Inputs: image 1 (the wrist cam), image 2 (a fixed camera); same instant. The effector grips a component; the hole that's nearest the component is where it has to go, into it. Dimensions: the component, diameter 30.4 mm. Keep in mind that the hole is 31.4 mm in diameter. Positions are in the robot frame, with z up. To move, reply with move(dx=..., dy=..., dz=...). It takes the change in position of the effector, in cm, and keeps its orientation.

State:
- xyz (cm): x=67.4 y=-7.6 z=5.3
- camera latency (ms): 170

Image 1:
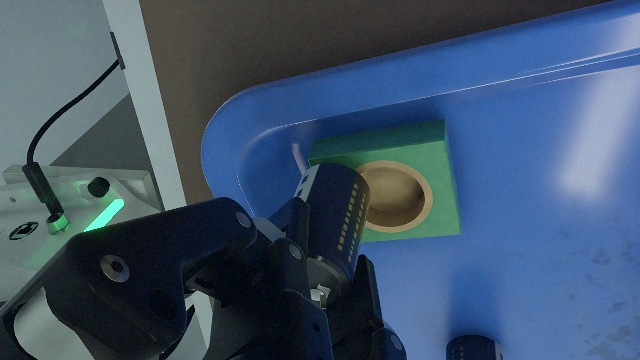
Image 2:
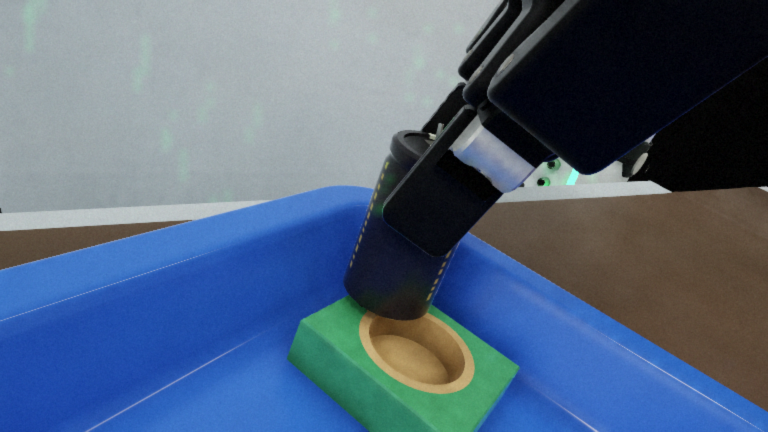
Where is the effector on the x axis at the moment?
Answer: 67.4
